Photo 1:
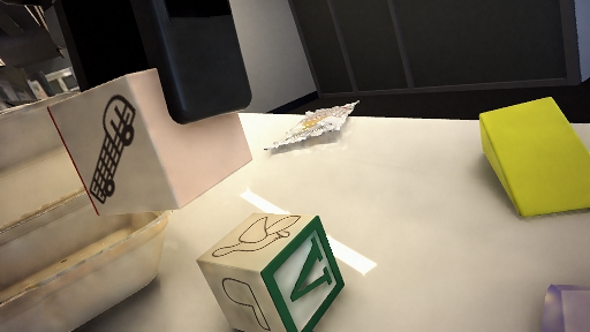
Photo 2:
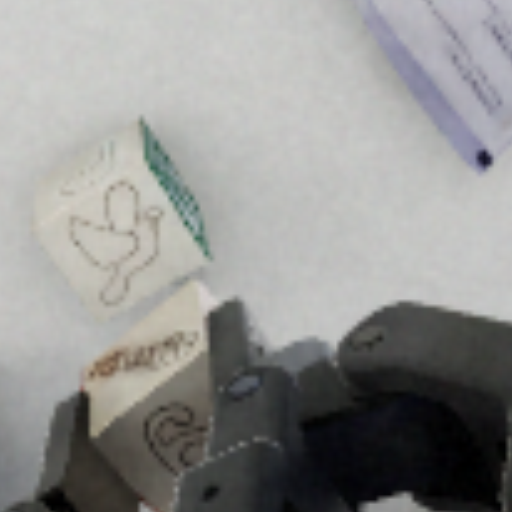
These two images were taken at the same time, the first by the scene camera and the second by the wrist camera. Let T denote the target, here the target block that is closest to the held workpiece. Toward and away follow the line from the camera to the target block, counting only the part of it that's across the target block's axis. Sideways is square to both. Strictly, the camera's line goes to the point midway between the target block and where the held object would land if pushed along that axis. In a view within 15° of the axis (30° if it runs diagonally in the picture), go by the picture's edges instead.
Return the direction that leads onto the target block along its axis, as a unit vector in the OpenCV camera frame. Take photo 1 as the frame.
[0.33, 0.89, 0.31]
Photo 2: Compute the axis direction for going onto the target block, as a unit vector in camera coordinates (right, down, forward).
[-0.08, -0.55, 0.83]
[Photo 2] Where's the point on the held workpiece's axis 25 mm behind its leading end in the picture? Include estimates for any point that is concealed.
(191, 437)
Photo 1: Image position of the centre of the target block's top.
(256, 237)
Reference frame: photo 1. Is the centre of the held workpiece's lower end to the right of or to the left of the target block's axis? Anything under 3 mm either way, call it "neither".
Left
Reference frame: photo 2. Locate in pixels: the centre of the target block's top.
(121, 245)
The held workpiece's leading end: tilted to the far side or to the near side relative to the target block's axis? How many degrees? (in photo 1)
Near side, 2 degrees
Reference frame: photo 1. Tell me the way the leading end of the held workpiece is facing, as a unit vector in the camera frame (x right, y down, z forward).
[0.29, 0.92, 0.27]
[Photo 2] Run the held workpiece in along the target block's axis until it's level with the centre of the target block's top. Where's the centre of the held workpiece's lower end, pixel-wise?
(171, 300)
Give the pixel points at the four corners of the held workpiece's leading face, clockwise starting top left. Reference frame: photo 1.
(98, 216), (177, 171), (254, 159), (181, 210)
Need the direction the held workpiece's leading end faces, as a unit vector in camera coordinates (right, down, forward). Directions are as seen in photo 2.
[-0.06, -0.51, 0.86]
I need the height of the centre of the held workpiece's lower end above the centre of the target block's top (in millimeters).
28.8 mm
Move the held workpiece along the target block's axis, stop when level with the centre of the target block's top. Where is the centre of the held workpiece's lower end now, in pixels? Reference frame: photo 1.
(221, 274)
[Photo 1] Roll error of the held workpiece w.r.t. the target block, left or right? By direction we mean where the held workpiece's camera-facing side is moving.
Right
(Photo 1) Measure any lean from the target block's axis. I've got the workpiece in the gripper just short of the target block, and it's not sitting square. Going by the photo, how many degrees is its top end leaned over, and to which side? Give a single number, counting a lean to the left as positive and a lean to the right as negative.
-3°
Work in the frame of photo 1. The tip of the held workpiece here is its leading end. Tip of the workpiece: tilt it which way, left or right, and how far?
3° to the right
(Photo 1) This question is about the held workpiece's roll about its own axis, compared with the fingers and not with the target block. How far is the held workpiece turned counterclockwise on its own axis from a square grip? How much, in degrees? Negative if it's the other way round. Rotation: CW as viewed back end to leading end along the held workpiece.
8
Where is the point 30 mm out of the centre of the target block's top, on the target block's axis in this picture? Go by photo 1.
(221, 154)
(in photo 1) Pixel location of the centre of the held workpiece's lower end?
(179, 187)
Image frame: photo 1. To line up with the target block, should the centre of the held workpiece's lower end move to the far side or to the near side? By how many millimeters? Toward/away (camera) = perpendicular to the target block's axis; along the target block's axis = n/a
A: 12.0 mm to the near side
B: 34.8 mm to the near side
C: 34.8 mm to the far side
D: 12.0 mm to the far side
D
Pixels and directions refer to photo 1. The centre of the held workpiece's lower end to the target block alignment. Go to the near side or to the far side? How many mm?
Far side, 12.0 mm
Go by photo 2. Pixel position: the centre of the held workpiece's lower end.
(182, 368)
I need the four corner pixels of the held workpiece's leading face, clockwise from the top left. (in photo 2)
(81, 367), (194, 276), (281, 369), (171, 451)
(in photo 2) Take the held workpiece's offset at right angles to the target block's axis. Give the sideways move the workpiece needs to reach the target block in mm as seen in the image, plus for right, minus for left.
-9.9 mm
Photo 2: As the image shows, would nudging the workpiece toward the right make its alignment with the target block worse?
Yes
